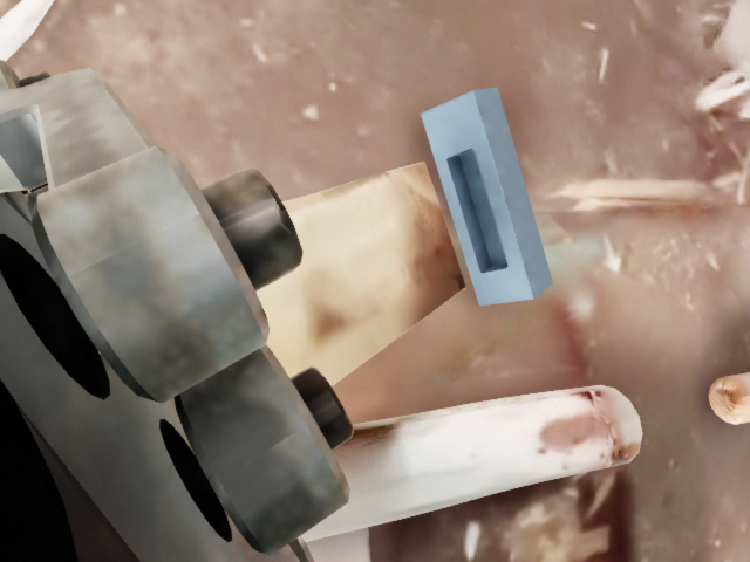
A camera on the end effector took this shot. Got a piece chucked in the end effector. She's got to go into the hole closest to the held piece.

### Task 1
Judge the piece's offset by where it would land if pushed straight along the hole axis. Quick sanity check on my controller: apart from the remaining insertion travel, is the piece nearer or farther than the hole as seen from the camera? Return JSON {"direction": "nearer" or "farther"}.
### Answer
{"direction": "farther"}
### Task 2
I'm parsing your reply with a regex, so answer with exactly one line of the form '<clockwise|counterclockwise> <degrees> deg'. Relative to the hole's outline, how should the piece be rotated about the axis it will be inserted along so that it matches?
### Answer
clockwise 2.0 deg
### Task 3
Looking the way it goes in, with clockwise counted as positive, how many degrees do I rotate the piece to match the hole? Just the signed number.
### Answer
+2.0
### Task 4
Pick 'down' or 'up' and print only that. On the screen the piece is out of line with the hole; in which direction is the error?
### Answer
up
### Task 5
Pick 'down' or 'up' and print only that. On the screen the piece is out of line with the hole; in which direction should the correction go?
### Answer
down
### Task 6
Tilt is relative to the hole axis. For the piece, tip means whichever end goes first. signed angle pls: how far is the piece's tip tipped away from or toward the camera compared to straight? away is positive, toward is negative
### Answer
+6.7°
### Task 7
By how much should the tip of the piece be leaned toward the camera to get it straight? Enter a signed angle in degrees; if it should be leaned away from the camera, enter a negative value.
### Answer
6.7°
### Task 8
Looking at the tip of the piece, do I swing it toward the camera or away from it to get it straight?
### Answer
Toward
